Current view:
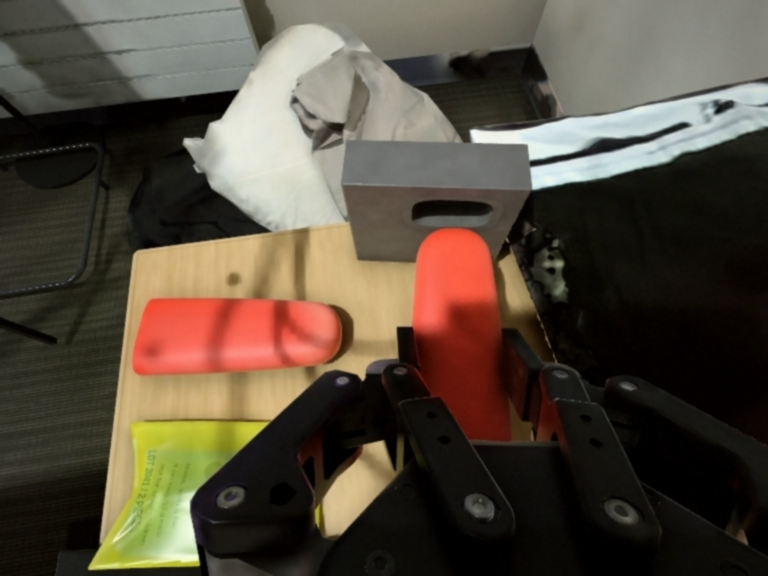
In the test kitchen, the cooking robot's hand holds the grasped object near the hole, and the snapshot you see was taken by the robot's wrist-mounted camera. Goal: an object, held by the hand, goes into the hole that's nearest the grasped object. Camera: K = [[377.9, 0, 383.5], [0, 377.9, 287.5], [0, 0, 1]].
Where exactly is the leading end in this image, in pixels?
x=451, y=231
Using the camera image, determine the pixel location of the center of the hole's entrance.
x=451, y=214
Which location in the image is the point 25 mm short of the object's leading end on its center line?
x=453, y=282
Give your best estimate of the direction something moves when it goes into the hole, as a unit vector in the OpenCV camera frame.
[0.06, -0.92, 0.38]
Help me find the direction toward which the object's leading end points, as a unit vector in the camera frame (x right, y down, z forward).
[0.01, -0.97, 0.25]
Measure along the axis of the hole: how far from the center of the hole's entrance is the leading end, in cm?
0.87 cm
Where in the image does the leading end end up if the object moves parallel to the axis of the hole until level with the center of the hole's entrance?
x=451, y=216
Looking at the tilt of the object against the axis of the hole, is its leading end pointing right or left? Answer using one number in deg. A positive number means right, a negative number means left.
-1.2
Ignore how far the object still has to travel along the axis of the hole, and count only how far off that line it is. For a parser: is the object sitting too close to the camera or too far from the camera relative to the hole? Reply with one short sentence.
It is too far from the camera.
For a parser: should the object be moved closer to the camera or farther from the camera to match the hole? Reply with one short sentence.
It should be moved closer to the camera.
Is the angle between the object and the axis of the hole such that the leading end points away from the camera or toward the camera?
Toward
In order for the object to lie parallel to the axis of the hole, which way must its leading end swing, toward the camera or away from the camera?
Away
